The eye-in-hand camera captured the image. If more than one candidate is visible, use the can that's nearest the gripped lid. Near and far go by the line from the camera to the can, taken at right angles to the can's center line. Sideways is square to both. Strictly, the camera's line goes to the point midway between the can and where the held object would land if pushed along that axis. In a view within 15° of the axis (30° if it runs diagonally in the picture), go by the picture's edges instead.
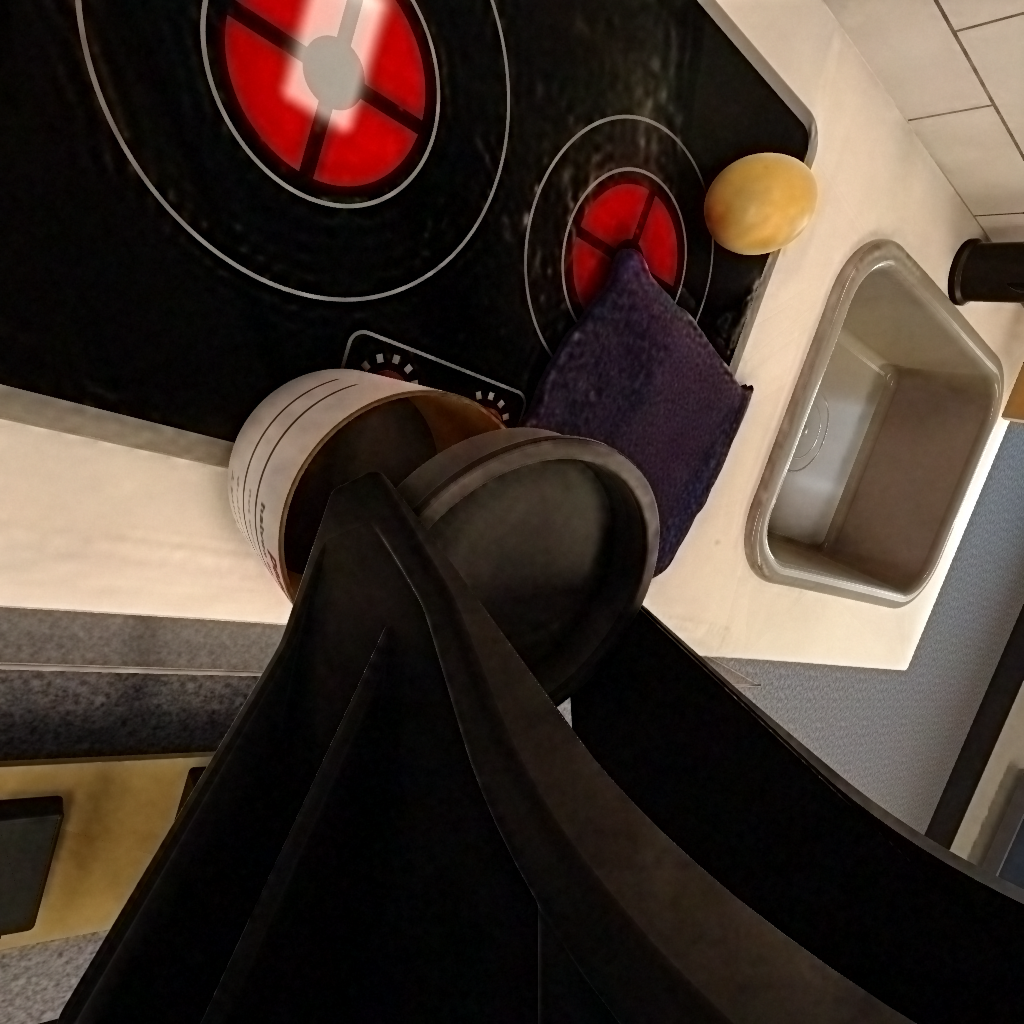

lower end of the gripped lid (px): [490, 572]
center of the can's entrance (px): [419, 529]
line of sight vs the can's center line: 33°
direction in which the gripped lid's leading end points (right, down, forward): [-0.53, -0.44, 0.72]
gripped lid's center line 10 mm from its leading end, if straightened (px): [519, 591]
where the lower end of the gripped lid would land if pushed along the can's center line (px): [421, 528]
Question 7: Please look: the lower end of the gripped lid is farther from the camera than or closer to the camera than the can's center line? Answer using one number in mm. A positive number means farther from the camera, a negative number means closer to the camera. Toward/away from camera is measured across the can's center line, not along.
0
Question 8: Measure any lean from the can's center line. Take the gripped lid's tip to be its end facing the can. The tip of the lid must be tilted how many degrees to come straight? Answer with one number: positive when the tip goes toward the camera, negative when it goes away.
-5°
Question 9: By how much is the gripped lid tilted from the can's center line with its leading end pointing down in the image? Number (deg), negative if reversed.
-9
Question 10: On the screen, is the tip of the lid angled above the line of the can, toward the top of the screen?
Yes
